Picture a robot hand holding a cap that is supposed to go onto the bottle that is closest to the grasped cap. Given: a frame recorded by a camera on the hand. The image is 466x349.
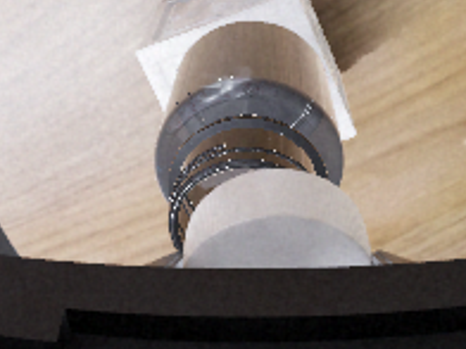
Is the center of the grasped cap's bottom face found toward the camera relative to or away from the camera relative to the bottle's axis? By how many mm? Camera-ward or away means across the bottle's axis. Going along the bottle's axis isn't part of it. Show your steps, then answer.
Leading end at [276, 245], bottle at [246, 228]
Gap along the axis ≈ 4.2 mm
Pushed straight on, it lands at [276, 234]
Its miss has a component of 5.9 px away from the camera
Scale that way ≈ 3.83 px/mm
Offset = 5.9 / 3.83 = 1.5 mm
Answer: Away, 1.5 mm

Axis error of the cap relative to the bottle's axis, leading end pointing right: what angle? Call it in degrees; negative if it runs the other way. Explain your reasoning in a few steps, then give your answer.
Leading end at [276, 245]
10 mm back along its center line: [277, 271]
If it were straight, that would be at [277, 272]
The difference has a component of 0.3 px right
At about 5.17 px/mm, that's 0.3 / 5.17 = 0.1 mm
Its tail end leans asin(0.1 / 10) = 1° that way, so its leading end points left
Answer: -1

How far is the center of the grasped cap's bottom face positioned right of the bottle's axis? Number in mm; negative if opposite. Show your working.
Leading end at [276, 245], bottle at [246, 228]
Gap along the axis ≈ 4.2 mm
Pushed straight on, it lands at [276, 234]
Its miss has a component of 29.5 px right
Scale that way ≈ 4.78 px/mm
Offset = 29.5 / 4.78 = 6.2 mm
Answer: 6.2
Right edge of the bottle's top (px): [326, 227]
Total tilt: 1 deg
